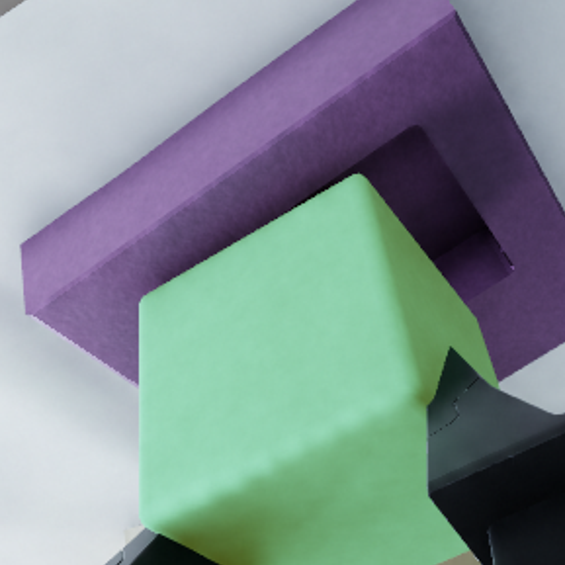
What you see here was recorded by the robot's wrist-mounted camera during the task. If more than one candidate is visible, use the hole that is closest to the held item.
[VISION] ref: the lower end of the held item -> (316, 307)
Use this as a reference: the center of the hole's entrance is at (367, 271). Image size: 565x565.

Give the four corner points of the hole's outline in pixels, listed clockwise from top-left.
(195, 273), (417, 120), (516, 270), (329, 388)
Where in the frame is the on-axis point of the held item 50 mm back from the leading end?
(347, 482)
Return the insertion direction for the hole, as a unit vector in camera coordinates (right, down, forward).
[-0.29, -0.70, 0.65]
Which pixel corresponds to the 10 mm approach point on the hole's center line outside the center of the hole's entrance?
(380, 298)
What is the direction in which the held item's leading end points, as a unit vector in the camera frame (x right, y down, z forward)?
[-0.16, -0.74, 0.66]
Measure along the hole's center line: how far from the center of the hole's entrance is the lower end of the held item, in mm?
7.7 mm
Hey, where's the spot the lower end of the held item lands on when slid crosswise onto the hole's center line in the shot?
(377, 292)
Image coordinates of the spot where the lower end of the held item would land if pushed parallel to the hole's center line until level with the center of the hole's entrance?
(308, 286)
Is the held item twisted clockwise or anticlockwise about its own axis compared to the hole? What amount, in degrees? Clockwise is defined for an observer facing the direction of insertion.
Anticlockwise, 1 degree
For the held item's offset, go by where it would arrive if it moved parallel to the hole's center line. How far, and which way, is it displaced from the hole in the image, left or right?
15.1 mm left
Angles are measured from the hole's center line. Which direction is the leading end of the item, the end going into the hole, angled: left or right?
right
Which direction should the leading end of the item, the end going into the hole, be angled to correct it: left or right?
left
